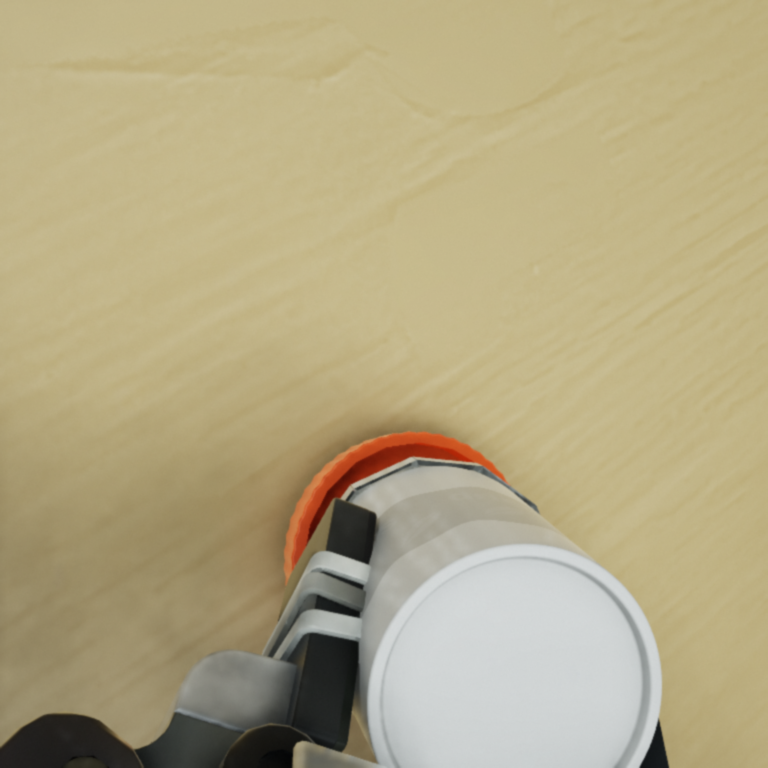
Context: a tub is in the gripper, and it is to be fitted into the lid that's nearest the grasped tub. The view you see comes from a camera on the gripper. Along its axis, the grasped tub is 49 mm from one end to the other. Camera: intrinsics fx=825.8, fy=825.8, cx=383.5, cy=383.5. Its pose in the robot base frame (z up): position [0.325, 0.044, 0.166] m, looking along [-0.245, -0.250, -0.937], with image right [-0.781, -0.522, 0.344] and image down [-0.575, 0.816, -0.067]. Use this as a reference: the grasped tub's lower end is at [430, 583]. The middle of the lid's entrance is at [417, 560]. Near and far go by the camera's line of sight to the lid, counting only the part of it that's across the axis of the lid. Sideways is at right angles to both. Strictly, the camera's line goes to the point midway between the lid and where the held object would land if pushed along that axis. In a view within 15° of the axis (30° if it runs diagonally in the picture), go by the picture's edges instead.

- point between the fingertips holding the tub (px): [458, 587]
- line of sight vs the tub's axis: 20°
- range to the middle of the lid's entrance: 16.9 cm
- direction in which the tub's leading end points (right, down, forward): [-0.16, -0.03, 0.99]
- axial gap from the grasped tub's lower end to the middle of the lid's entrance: 18.5 mm
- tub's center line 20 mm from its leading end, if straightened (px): [481, 604]
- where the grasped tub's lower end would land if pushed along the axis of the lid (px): [393, 568]
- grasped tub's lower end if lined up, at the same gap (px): [456, 574]
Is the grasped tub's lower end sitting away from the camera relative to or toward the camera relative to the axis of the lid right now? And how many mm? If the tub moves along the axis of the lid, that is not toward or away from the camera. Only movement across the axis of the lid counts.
4.3 mm toward
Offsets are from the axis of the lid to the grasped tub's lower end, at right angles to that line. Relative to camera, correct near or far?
Far
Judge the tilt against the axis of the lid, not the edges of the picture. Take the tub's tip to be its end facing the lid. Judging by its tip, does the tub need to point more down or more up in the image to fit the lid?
down
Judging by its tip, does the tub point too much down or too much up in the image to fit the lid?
up
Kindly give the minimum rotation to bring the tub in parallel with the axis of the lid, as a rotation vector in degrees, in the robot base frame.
[11, -6, 0]
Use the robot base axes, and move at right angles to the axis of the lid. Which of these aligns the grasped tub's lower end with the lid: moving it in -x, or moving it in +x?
-x
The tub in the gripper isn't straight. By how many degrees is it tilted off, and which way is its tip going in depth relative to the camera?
8°, tip away from the camera
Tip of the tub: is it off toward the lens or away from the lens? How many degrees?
Away from the lens, 8°
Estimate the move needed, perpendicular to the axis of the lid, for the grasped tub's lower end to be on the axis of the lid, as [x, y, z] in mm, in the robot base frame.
[-3.5, -4.0, 0.0]
